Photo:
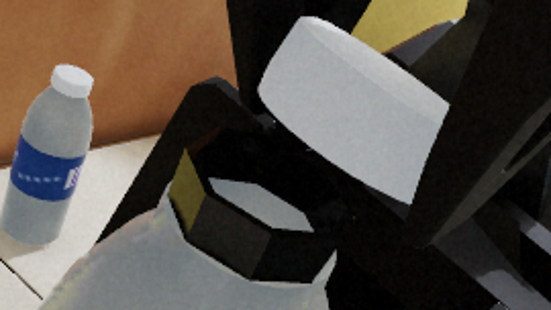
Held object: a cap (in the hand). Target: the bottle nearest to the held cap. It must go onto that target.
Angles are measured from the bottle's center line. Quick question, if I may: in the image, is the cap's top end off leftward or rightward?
It is off 5° rightward.
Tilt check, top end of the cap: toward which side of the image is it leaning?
Right
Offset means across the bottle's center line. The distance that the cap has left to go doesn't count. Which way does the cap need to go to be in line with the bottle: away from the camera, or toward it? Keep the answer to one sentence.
It needs to go toward the camera.
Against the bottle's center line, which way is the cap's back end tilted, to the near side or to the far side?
far side
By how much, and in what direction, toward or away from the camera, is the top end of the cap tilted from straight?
13° away from the camera
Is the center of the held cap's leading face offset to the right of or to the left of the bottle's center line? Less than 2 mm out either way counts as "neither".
right
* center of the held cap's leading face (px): [348, 144]
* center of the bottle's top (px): [275, 180]
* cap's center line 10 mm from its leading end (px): [387, 84]
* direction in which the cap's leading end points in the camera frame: [-0.55, 0.77, 0.33]
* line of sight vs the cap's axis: 78°
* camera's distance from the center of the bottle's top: 10.4 cm
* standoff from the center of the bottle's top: 6.2 mm
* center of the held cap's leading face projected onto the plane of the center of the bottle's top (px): [329, 178]
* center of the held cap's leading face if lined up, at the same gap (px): [293, 144]
